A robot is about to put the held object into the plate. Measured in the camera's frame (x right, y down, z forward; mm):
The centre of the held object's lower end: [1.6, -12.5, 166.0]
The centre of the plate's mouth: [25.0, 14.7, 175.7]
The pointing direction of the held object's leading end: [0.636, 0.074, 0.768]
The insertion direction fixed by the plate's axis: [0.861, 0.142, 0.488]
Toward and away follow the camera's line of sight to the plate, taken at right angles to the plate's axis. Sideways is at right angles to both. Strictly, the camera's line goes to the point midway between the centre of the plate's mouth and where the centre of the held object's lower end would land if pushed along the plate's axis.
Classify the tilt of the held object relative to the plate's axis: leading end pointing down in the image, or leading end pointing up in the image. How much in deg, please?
Up, 1.6°
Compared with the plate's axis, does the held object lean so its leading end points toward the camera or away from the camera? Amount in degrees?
Away, 21.1°
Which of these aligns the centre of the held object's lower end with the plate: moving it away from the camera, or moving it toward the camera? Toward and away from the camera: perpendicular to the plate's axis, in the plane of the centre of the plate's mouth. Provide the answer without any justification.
Toward
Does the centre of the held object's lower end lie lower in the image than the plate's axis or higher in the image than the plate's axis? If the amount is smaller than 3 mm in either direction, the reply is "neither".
Higher
